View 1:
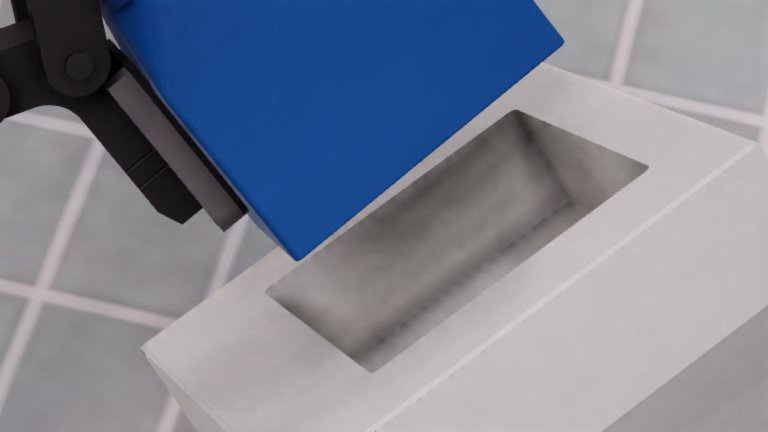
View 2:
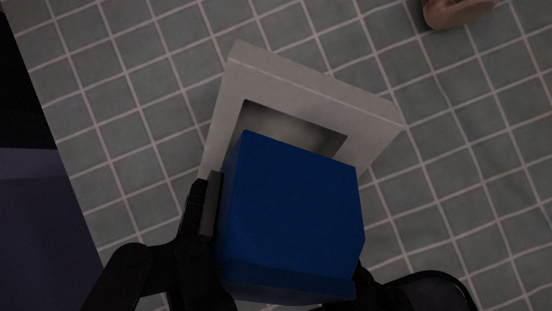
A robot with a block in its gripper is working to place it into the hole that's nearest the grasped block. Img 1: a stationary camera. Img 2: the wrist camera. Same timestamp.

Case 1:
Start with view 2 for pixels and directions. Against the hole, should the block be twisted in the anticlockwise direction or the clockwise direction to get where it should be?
anticlockwise

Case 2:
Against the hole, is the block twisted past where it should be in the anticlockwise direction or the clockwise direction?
clockwise

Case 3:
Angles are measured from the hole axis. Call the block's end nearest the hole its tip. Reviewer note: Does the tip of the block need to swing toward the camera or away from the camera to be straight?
The tip needs to swing 13° away from the camera.

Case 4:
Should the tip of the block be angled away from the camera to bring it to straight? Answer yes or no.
yes

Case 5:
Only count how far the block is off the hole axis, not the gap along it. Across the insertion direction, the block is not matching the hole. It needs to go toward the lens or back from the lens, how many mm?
Back from the lens, 4.6 mm.

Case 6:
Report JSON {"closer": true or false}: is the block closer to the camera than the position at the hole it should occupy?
{"closer": true}
